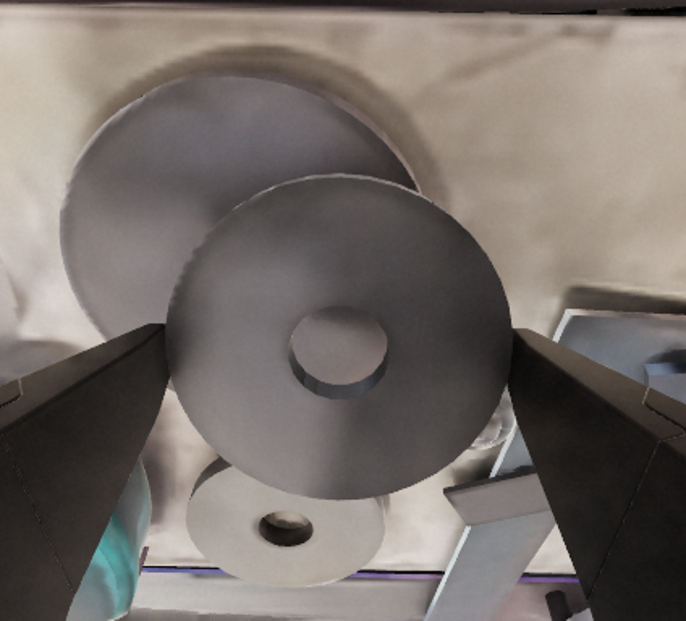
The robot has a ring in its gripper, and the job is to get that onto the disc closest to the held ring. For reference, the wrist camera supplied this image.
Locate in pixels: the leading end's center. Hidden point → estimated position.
[339, 341]

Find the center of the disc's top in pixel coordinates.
[249, 273]

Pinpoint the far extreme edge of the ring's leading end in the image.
[307, 478]

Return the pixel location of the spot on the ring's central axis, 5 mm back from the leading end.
[339, 349]

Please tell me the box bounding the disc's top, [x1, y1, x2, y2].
[60, 76, 436, 412]

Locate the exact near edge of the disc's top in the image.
[276, 80]

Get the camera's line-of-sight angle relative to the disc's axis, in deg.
30

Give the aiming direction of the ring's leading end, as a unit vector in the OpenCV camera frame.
[0.00, -0.31, 0.95]

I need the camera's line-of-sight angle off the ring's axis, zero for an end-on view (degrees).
21

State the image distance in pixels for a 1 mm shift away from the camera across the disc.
3.2

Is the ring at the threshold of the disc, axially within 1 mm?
No

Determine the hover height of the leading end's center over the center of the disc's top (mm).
29.6

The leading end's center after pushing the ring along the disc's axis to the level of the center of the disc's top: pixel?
[342, 278]

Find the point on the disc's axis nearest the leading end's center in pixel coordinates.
[228, 335]

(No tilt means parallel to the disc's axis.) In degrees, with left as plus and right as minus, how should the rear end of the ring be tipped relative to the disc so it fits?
-3°

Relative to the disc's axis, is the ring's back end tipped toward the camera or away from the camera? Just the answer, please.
Toward

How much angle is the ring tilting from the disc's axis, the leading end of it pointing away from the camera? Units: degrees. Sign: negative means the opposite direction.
13
